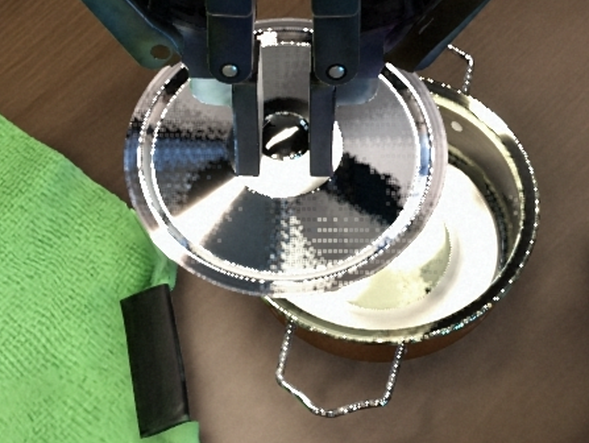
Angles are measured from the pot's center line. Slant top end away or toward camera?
away

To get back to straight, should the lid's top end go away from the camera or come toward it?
Away

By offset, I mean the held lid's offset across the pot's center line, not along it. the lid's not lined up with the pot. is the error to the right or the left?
to the left

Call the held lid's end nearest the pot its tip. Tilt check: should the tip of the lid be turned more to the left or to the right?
right

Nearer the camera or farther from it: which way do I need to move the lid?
Nearer the camera.

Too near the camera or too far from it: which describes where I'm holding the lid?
Too far from it.
